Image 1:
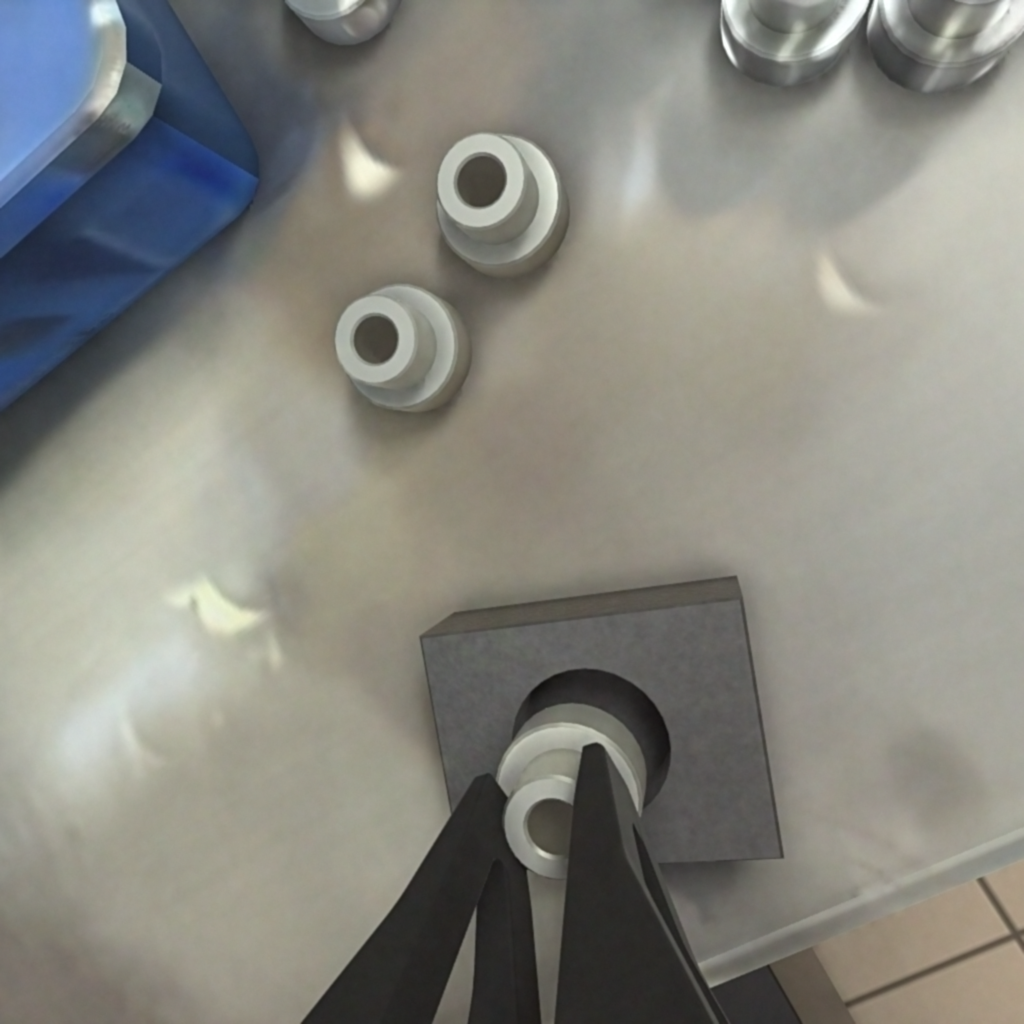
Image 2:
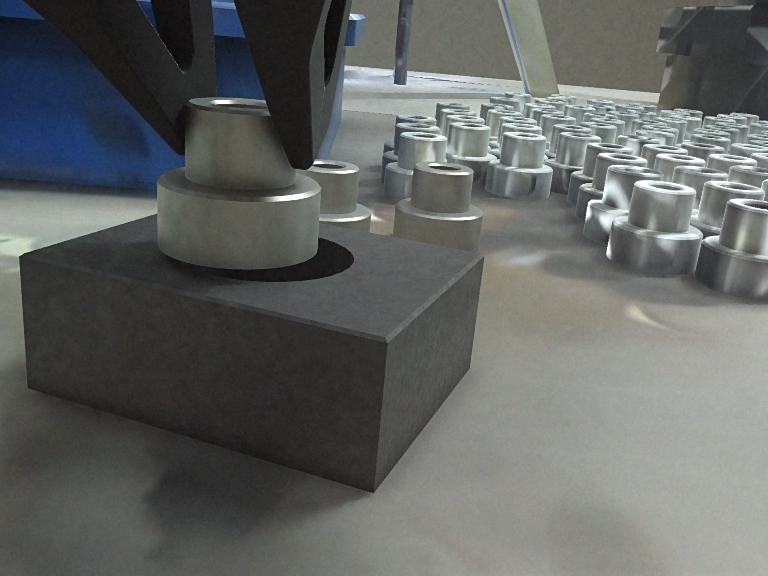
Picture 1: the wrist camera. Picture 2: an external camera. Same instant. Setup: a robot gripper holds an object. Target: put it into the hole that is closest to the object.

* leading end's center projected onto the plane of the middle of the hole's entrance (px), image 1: x=577, y=767
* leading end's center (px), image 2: x=239, y=245
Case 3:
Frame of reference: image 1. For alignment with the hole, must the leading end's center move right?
yes
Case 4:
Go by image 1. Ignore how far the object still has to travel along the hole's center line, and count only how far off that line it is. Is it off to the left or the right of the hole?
left
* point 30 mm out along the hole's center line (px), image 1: x=566, y=810
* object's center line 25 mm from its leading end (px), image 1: x=555, y=826
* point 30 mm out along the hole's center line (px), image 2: x=271, y=93
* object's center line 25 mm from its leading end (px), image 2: x=242, y=109
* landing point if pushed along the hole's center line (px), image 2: x=238, y=255
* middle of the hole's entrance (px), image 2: x=265, y=253
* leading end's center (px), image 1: x=576, y=771
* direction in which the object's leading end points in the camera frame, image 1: [0.23, -0.08, 0.97]
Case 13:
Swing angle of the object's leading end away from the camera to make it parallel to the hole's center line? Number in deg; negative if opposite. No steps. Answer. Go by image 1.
0
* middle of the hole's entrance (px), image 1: x=589, y=746
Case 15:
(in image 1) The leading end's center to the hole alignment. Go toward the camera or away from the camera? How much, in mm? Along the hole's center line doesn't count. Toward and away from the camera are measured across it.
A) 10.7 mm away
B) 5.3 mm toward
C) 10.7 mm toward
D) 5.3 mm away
B
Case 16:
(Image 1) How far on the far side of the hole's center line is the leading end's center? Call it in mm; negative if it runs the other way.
+5.3
